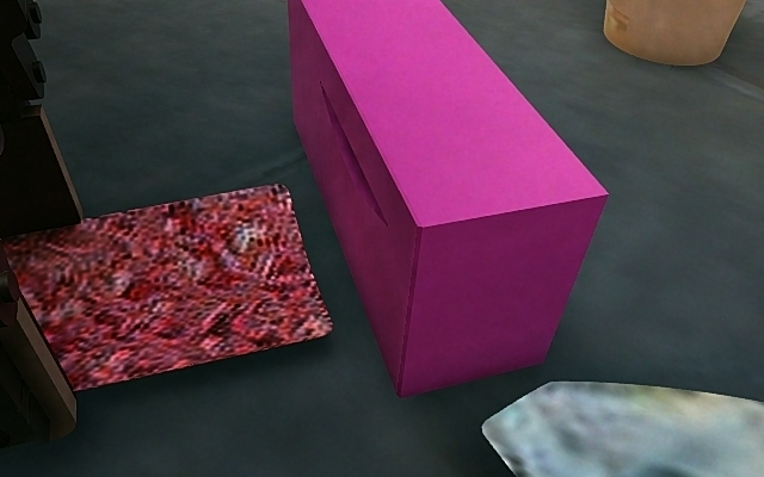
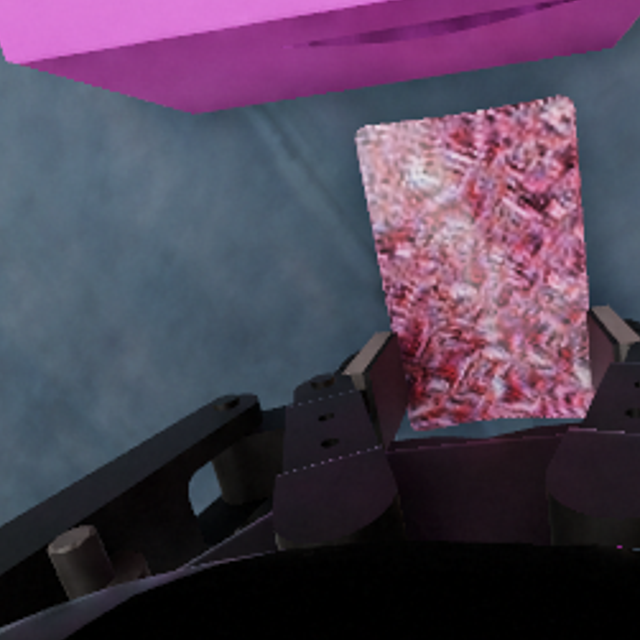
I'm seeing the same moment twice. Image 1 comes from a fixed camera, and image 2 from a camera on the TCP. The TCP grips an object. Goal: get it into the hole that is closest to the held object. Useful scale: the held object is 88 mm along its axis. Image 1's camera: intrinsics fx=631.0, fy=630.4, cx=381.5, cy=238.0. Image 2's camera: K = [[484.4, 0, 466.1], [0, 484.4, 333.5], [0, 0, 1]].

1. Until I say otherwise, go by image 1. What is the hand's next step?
Move the object 23 mm up in the image and 16 mm towards the camera. Then push it straight in.
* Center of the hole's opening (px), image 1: [348, 157]
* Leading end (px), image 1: [309, 256]
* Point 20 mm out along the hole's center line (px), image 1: [263, 169]
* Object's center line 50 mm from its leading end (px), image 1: [103, 298]
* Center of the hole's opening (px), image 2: [431, 29]
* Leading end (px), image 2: [461, 112]
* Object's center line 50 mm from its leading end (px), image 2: [486, 301]
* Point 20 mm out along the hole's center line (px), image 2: [446, 138]
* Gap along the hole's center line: 11 mm
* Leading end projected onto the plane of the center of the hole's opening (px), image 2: [455, 64]
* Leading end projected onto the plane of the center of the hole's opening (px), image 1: [350, 249]
